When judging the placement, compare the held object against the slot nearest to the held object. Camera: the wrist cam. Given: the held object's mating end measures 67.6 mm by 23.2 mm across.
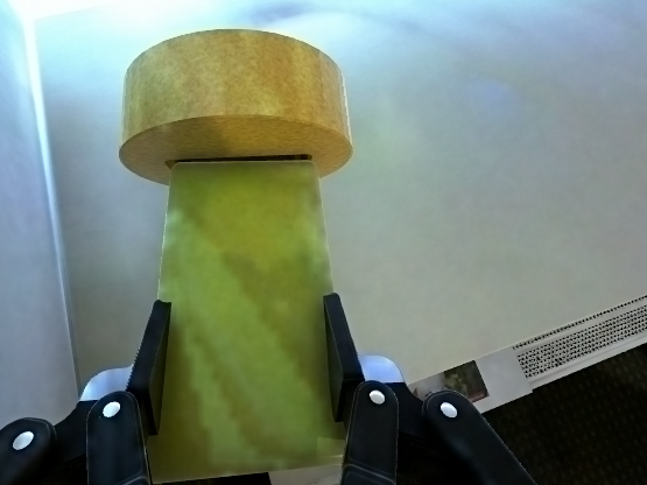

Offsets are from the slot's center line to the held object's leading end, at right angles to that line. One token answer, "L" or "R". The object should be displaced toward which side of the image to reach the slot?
L
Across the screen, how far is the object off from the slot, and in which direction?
2.4 mm to the right
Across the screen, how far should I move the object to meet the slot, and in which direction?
2.4 mm to the left
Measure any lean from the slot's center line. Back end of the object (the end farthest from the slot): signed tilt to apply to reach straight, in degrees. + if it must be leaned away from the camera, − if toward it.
14°
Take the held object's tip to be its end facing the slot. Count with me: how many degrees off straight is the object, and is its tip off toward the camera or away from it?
14 degrees, away from the camera.
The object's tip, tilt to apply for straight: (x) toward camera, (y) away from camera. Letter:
x
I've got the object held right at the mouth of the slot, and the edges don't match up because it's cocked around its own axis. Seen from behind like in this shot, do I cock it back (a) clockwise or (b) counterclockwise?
b
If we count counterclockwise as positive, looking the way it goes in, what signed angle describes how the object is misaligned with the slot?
-3°
